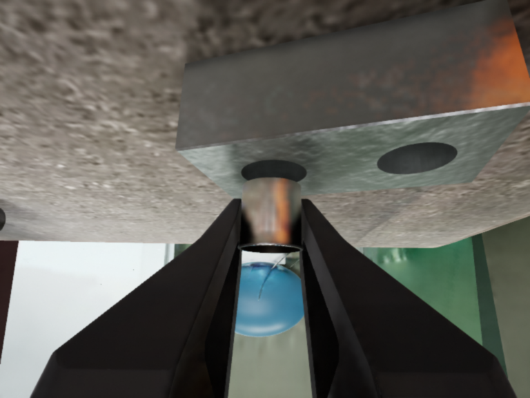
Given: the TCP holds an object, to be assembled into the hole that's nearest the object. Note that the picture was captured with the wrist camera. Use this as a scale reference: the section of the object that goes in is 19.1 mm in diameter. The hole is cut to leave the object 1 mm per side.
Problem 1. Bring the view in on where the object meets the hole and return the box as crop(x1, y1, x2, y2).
crop(200, 100, 360, 260)
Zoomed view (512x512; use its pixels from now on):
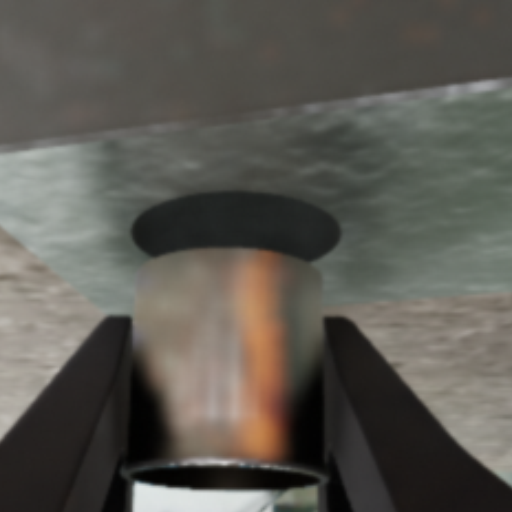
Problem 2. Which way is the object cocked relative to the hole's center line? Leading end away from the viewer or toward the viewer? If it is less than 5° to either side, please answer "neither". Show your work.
Leading end at (229, 278)
20 mm back along its center line: (225, 475)
If it were straight, that would be at (226, 473)
The difference has a component of 1.8 px away from the viewer
At about 1.85 px/mm, that's 1.8 / 1.85 = 1.0 mm
Its back end leans asin(1.0 / 20) = 3° that way, so its leading end points toward the viewer
Answer: neither
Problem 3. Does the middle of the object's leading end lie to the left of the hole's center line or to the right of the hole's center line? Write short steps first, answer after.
Leading end at (229, 278), hole at (235, 236)
Gap along the axis ≈ 3.3 mm
Pushed straight in, it lands at (229, 248)
Its miss has a component of 6.1 px to the left
Scale that way ≈ 9.81 px/mm
Offset = 6.1 / 9.81 = 0.6 mm
Answer: left
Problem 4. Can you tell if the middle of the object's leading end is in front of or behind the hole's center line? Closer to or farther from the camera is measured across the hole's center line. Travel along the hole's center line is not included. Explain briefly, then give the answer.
Leading end at (229, 278), hole at (235, 236)
Gap along the axis ≈ 3.3 mm
Pushed straight in, it lands at (229, 248)
Its miss has a component of 11.6 px away from the viewer
Scale that way ≈ 3.8 px/mm
Offset = 11.6 / 3.8 = 3.1 mm
Answer: behind
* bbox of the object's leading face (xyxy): [136, 246, 322, 304]
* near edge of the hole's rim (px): (236, 191)
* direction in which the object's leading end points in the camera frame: [0.03, -0.96, 0.27]
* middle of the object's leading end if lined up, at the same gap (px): (235, 267)
